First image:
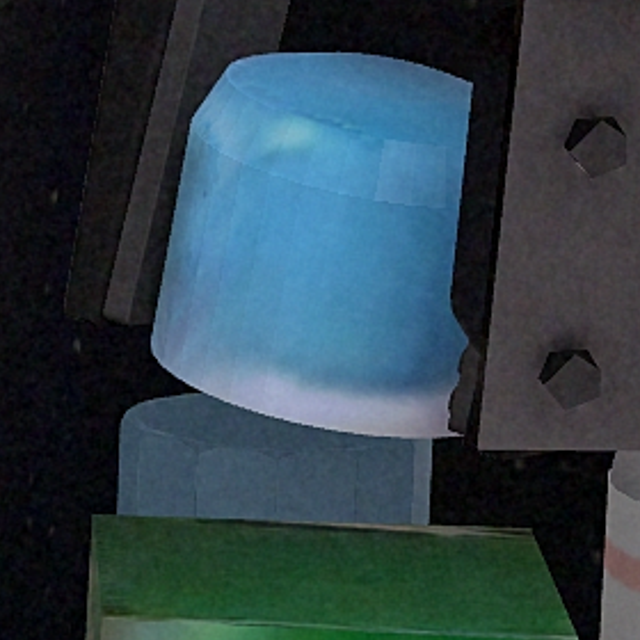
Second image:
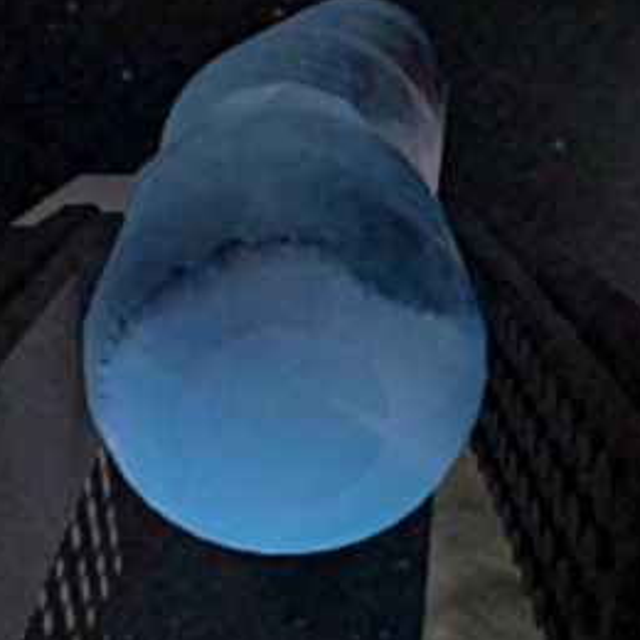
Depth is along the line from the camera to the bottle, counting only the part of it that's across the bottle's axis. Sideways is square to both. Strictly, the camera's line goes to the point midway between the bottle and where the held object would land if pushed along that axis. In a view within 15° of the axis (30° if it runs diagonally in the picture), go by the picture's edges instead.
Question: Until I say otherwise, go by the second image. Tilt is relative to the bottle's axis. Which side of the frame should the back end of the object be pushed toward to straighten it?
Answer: Left
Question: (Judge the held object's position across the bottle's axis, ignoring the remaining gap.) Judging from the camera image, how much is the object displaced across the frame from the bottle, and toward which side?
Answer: 5.6 mm toward the right
